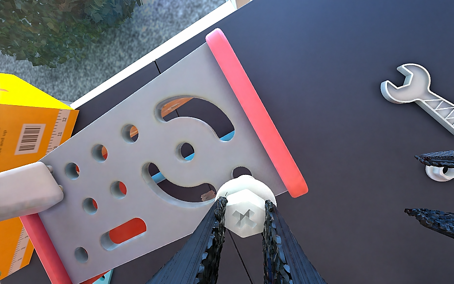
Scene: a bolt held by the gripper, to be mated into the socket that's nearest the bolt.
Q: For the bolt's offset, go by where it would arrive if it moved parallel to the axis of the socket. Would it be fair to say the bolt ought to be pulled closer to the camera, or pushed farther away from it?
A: pulled
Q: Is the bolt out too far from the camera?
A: Yes
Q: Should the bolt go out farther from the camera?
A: No
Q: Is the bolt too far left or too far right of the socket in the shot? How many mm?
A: Right, 5 mm
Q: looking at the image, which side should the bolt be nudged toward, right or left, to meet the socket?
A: left
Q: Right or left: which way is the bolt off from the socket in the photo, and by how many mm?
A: Right, 5 mm
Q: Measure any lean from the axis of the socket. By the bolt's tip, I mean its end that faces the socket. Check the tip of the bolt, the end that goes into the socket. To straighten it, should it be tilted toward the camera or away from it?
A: Away from it
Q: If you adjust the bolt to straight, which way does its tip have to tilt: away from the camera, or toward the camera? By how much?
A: Away from the camera, 11 degrees
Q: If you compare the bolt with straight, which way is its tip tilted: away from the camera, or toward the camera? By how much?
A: Toward the camera, 11 degrees
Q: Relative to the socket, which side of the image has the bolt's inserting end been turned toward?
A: Left
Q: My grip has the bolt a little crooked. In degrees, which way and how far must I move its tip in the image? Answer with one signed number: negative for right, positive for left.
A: -7°
